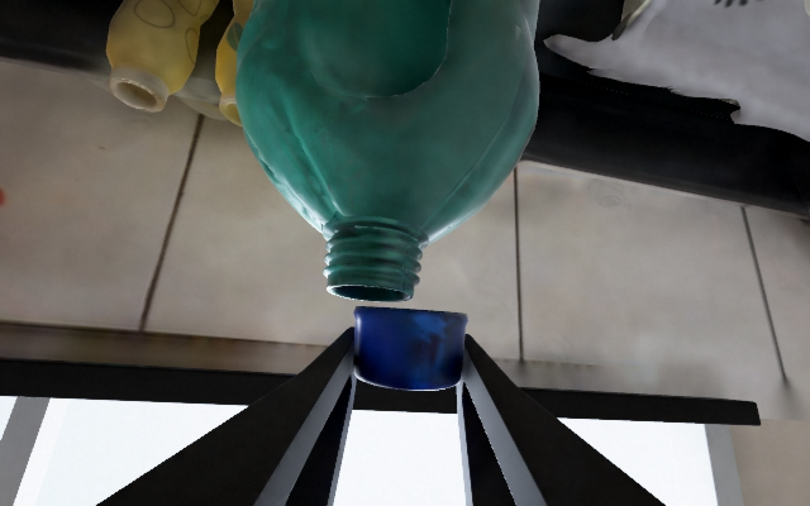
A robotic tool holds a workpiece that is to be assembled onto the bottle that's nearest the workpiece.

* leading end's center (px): [411, 309]
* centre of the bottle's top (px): [370, 294]
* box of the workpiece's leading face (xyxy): [354, 305, 468, 313]
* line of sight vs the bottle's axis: 80 degrees
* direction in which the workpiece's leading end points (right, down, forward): [0.07, -0.99, 0.14]
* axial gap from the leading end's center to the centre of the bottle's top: 4 mm
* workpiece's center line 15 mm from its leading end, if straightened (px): [407, 360]
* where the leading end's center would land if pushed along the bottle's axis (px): [411, 297]
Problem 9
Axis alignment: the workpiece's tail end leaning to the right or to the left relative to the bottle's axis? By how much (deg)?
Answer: 1 degree right
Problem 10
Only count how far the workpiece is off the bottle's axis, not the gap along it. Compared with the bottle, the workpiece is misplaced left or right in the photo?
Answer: Right
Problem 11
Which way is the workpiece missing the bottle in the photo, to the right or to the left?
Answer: It's missing it to the right.
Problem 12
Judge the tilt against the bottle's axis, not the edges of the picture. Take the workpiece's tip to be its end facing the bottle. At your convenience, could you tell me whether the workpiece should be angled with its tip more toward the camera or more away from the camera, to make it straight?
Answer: Away
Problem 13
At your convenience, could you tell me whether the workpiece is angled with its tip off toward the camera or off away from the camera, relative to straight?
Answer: Toward
